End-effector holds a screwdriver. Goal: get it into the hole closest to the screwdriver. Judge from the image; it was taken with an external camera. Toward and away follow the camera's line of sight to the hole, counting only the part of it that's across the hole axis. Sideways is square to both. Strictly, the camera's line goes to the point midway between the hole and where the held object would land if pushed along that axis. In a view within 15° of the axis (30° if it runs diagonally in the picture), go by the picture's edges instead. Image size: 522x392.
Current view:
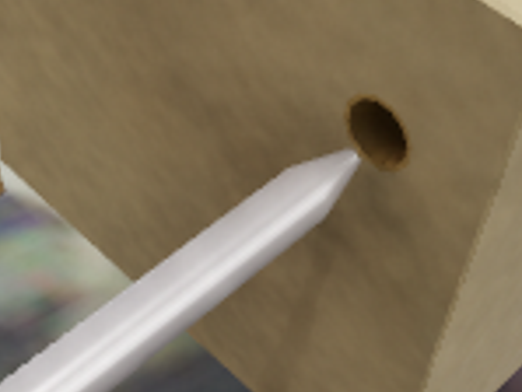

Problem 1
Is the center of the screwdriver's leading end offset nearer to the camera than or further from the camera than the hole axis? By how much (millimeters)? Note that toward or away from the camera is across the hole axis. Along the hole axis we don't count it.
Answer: Further, 4 mm
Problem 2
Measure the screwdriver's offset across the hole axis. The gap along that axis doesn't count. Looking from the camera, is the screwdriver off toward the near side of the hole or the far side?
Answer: Far side
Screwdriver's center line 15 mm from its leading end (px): x=224, y=255
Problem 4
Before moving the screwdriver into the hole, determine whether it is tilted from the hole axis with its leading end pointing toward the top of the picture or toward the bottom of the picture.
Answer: Up
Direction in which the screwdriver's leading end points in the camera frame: [0.66, -0.52, 0.55]
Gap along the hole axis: 1 mm
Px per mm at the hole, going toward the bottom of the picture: 12.0
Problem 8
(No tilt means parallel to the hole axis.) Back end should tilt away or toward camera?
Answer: toward
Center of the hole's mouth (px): x=377, y=133
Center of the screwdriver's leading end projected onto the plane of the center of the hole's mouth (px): x=358, y=152
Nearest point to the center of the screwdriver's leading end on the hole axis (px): x=370, y=137
